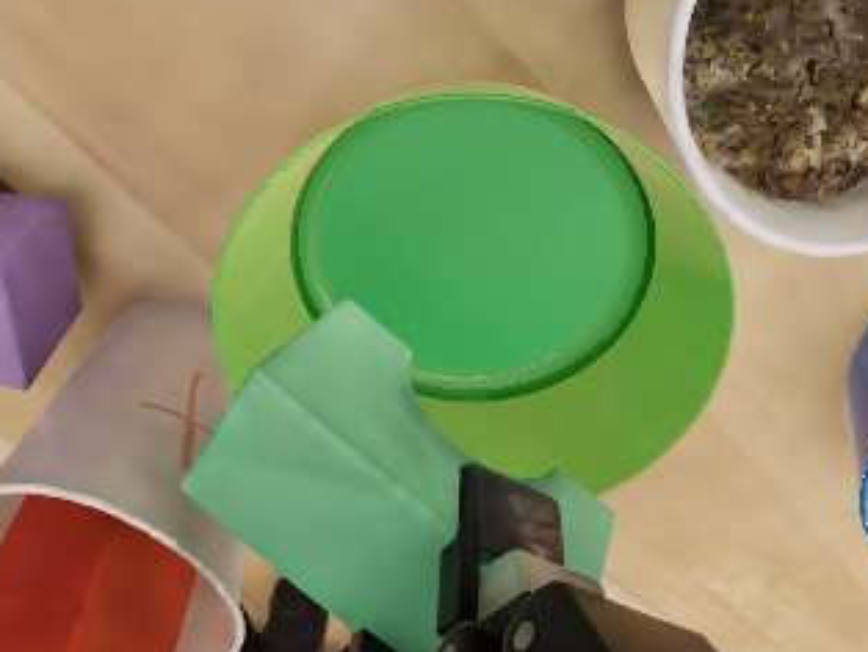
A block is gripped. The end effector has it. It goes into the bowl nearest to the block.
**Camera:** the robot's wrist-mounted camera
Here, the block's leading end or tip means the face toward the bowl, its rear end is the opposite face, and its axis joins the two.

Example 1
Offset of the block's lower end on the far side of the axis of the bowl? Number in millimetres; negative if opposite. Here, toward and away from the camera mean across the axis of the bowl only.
17.6
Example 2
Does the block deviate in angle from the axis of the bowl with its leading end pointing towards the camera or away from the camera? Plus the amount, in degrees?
13° away
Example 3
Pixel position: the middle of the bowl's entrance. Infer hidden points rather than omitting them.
(473, 353)
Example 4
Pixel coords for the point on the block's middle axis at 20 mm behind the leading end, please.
(405, 510)
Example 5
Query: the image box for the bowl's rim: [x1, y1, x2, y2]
[218, 100, 730, 520]
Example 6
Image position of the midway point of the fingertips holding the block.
(459, 533)
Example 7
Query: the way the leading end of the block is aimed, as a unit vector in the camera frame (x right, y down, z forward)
[0.29, -0.30, 0.91]
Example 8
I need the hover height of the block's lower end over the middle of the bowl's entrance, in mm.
16.0
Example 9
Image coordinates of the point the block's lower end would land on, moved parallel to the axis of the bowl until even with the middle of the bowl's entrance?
(439, 411)
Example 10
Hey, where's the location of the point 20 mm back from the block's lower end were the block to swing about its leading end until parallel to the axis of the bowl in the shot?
(434, 529)
